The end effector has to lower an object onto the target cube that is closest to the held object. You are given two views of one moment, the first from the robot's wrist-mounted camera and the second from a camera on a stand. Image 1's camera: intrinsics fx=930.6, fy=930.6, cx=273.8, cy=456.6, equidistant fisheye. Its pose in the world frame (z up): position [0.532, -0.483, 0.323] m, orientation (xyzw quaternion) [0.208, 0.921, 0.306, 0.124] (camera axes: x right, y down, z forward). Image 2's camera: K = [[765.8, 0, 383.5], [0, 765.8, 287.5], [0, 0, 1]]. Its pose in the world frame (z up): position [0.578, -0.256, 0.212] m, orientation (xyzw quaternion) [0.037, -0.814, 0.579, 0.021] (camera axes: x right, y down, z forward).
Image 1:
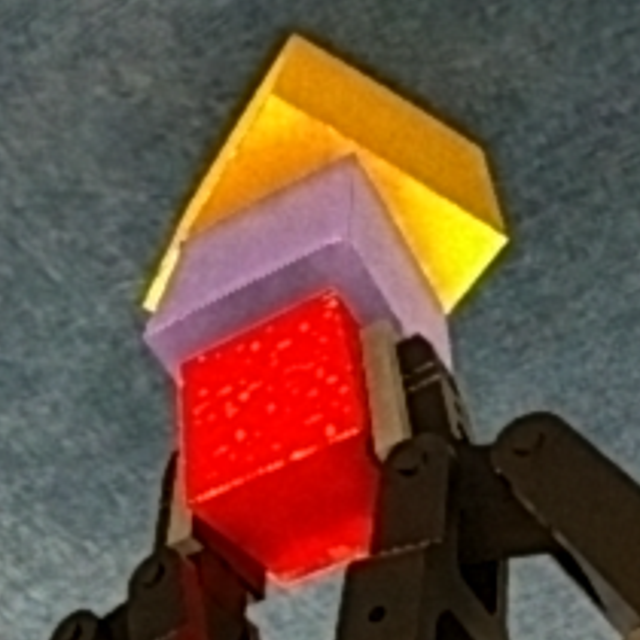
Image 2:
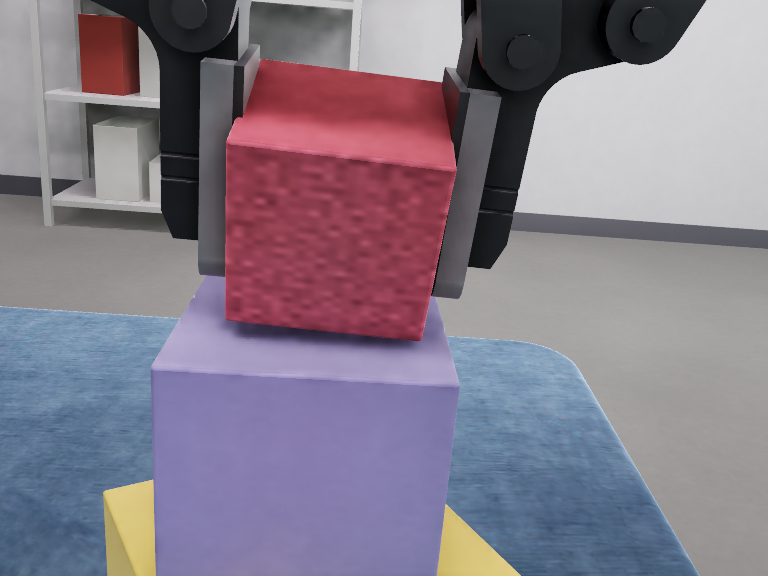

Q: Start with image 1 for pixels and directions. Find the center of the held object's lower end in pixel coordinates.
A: (297,376)
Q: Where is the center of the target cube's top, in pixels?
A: (301,378)
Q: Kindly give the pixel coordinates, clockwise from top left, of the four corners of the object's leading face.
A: (177,363), (333,286), (408,389), (267,452)
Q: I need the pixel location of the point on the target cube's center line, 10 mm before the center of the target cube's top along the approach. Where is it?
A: (297,405)
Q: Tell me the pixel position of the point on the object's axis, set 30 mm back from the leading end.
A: (315,495)
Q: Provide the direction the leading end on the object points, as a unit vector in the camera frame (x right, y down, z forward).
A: [-0.09, -0.78, 0.62]
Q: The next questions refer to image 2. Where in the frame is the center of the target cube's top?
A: (315,318)
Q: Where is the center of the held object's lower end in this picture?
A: (331,275)
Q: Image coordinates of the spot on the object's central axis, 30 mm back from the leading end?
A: (346,133)
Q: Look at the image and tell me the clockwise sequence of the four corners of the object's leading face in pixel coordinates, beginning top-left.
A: (255,218), (418,237), (421,343), (224,321)
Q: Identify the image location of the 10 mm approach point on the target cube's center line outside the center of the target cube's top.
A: (317,268)
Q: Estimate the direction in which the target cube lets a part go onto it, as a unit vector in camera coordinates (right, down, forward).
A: [-0.08, 0.94, 0.33]
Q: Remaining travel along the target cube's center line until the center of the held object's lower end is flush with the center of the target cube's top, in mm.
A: 7.3 mm
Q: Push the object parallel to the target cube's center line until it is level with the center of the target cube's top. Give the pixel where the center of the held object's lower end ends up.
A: (329,310)
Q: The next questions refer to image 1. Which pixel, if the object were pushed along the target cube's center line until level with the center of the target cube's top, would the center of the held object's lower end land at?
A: (300,357)
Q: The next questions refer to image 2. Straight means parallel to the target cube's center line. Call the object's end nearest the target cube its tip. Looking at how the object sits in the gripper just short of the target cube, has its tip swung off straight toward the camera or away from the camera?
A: Its tip has swung 17° away from the camera.
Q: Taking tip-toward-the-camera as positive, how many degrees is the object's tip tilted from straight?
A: -17 degrees
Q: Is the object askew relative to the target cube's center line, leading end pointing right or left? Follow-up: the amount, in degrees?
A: left, 2°
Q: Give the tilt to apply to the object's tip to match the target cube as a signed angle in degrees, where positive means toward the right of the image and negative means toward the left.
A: +2°
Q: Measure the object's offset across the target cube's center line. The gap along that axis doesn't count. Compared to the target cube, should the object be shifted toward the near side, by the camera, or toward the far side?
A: Toward the near side, 4.7 mm.
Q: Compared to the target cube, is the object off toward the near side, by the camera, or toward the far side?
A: Toward the far side, 4.7 mm.
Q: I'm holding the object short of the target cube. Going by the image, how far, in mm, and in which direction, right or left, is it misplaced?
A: 2.6 mm, right
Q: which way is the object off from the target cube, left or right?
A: right
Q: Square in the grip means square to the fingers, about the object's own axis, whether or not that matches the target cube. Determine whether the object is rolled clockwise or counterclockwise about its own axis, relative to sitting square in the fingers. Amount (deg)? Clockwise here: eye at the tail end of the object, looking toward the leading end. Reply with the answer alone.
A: clockwise, 2°
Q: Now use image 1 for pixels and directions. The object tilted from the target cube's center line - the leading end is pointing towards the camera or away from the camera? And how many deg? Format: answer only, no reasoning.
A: towards, 12°
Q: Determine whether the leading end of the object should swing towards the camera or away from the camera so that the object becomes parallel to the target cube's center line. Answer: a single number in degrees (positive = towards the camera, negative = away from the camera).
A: -12
